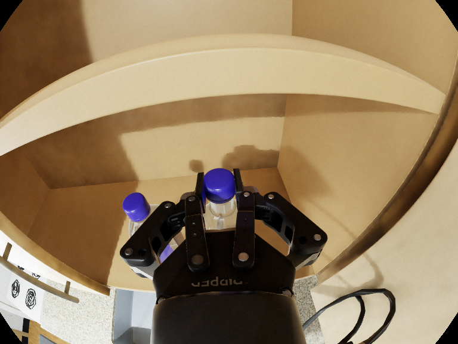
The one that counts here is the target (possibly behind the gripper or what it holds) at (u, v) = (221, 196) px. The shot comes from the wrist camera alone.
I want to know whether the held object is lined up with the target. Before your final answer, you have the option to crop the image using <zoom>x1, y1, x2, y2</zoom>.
<zoom>180, 150, 280, 250</zoom>
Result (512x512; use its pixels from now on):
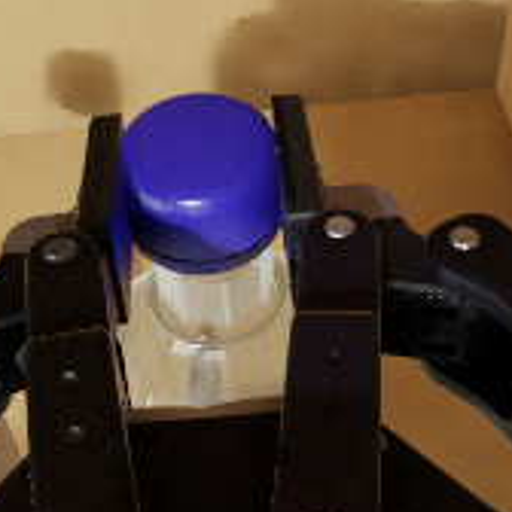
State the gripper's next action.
Shift the held object 4.5 mm further from the camera. Then push it straight on.
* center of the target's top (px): (211, 236)
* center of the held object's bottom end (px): (205, 212)
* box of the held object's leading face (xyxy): [127, 155, 284, 275]
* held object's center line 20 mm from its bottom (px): (195, 139)
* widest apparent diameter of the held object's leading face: 157 px
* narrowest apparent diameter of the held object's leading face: 118 px
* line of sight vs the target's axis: 39°
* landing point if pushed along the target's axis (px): (210, 253)
